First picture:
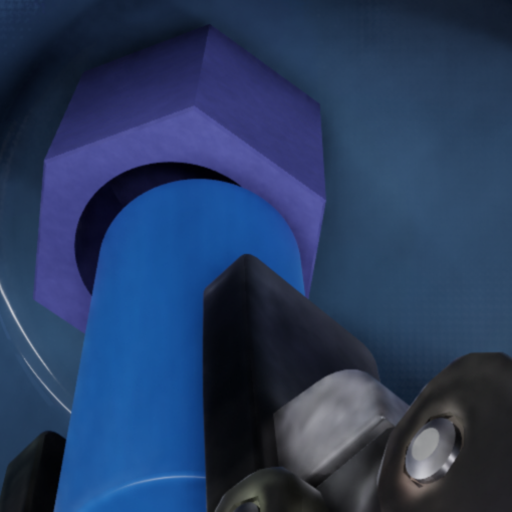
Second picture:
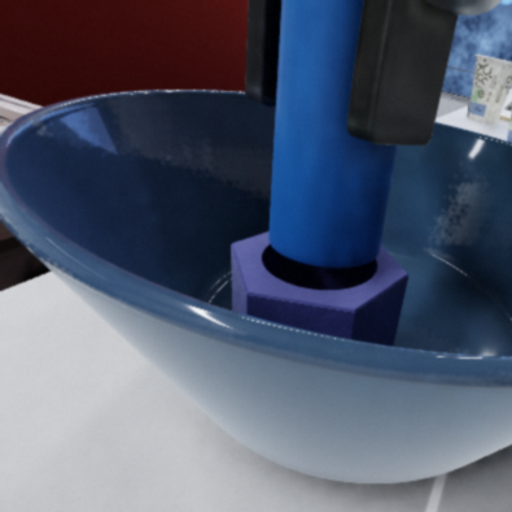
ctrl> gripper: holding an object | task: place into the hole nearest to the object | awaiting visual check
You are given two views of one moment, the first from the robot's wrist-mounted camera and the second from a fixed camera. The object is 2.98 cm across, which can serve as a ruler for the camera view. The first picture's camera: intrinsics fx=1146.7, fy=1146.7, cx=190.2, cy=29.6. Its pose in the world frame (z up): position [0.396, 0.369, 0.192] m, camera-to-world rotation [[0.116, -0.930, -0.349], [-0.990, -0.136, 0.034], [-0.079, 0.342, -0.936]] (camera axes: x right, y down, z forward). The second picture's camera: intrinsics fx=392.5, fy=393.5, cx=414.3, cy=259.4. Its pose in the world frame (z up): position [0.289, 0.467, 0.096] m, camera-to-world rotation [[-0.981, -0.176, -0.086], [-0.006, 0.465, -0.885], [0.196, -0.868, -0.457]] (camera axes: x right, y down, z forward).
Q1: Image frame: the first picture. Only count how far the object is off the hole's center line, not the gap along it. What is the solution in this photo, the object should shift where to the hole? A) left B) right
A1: A

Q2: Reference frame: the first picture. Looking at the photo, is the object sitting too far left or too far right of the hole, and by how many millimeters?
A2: Too far right, 4 mm

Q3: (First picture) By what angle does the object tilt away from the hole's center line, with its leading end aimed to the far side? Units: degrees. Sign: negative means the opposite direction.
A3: 0

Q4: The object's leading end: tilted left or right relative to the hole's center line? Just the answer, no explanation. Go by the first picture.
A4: left

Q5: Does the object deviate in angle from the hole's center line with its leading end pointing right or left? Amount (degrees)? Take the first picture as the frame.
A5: 3° left
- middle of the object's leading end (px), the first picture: (199, 266)
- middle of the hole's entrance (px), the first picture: (174, 253)
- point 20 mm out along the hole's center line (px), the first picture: (161, 331)
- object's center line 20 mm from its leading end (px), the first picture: (197, 350)
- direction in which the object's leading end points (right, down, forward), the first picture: [0.02, -0.35, 0.94]
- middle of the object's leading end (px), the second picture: (325, 243)
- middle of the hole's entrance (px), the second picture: (321, 258)
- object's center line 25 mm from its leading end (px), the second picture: (336, 153)
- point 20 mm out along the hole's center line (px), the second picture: (328, 188)
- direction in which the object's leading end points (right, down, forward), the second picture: [-0.20, 0.89, 0.40]
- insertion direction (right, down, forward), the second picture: [-0.20, 0.87, 0.46]
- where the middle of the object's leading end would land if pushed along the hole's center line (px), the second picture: (324, 252)
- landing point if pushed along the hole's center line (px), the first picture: (200, 257)
